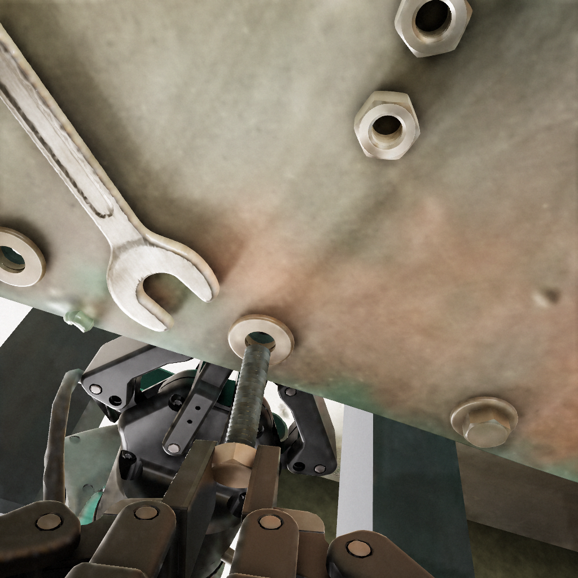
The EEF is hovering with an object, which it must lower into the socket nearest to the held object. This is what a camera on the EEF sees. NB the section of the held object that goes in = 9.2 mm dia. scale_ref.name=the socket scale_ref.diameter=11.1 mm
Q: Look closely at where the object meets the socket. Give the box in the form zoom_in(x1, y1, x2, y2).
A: zoom_in(150, 260, 310, 420)
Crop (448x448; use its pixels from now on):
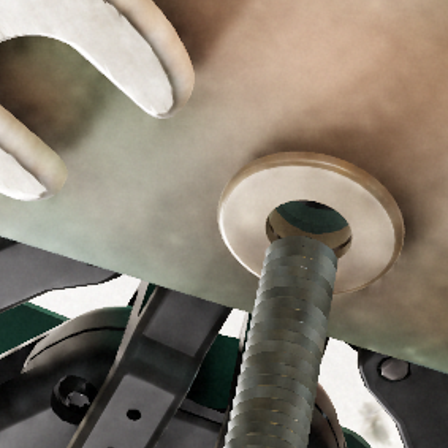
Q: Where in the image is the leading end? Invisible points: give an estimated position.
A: [302, 255]
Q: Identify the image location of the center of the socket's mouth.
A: [308, 231]
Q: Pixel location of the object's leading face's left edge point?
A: [266, 247]
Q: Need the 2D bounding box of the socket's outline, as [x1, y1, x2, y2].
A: [265, 198, 352, 263]
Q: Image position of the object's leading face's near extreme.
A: [308, 231]
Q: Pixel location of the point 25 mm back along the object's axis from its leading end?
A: [269, 426]
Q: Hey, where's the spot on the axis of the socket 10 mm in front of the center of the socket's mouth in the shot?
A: [294, 287]
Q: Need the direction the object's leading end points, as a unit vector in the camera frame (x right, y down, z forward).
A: [0.10, -0.67, 0.73]
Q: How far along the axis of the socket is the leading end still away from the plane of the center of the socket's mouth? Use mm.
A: 5.1 mm
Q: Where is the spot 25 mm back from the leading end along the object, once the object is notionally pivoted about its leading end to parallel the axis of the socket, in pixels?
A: [262, 412]
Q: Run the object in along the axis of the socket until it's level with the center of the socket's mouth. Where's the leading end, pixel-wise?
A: [309, 227]
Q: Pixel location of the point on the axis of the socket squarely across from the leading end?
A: [301, 259]
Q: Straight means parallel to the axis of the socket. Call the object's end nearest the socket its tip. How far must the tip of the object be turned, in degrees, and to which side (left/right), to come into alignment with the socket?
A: 3 degrees, right
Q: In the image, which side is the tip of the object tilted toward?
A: Left
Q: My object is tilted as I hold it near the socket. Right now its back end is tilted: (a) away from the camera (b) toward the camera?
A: a
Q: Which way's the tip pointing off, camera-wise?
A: Toward the camera.
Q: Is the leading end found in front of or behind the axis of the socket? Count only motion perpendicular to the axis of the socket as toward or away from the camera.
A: In front
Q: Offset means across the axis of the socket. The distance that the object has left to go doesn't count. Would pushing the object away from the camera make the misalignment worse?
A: No
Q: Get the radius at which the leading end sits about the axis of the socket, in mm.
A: 0.7 mm
